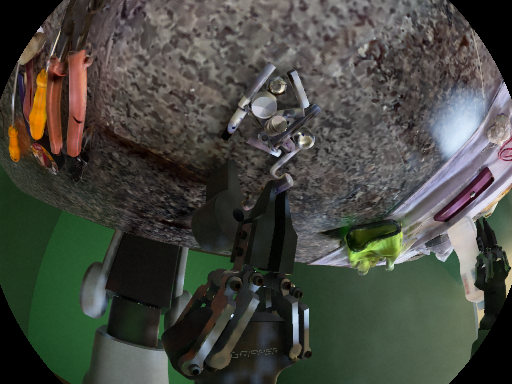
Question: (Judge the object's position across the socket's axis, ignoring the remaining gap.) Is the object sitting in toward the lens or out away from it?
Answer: out
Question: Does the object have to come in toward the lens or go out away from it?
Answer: in
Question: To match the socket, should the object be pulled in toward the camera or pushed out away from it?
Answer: Pulled in
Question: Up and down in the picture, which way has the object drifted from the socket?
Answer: Up
